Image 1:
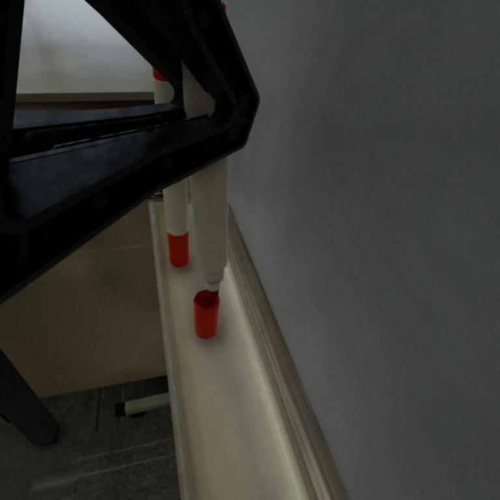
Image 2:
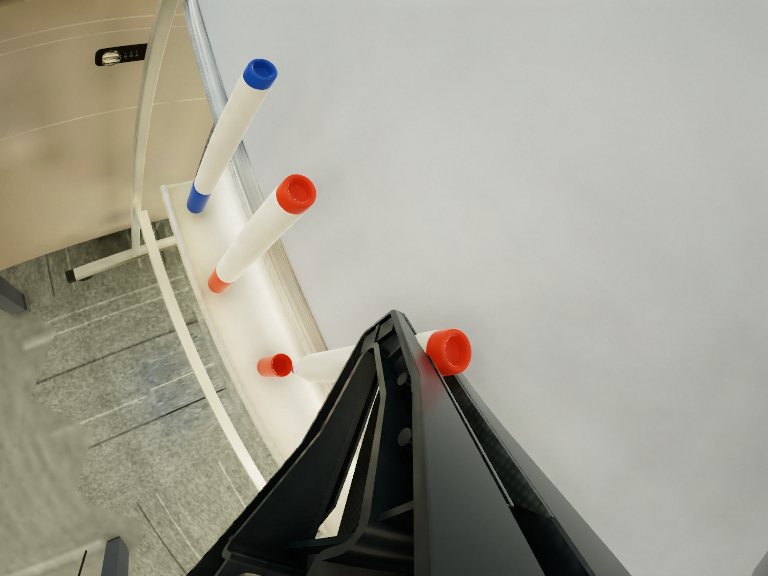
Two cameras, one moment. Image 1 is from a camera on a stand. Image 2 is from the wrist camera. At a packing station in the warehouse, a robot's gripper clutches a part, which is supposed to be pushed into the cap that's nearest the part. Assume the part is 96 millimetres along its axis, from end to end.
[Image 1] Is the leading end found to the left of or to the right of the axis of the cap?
Right
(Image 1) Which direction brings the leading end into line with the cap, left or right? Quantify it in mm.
Left, 3.0 mm
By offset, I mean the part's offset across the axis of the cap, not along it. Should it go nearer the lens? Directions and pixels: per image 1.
No
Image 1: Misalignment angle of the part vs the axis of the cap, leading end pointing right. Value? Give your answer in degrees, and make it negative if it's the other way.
1
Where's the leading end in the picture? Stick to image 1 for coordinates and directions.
(214, 298)
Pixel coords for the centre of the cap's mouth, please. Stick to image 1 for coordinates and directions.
(206, 299)
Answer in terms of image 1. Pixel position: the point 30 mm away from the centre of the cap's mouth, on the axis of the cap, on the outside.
(204, 244)
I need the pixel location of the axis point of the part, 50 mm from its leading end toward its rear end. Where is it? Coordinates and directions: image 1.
(209, 191)
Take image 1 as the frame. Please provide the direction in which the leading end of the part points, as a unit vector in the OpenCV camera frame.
[-0.04, 0.74, 0.67]
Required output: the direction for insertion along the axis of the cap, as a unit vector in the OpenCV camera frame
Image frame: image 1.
[-0.07, 0.74, 0.67]
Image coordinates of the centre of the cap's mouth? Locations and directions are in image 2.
(281, 365)
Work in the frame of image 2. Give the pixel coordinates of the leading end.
(292, 369)
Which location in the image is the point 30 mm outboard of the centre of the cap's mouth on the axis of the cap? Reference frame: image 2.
(310, 361)
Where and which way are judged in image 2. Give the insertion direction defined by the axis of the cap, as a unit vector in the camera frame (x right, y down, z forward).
[-0.60, 0.23, 0.77]
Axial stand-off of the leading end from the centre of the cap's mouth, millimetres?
3.7 mm
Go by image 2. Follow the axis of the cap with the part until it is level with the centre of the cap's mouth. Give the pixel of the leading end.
(289, 370)
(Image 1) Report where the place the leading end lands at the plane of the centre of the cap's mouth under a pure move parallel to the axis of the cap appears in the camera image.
(214, 304)
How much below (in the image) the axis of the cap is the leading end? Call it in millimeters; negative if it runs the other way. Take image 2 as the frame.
2.5
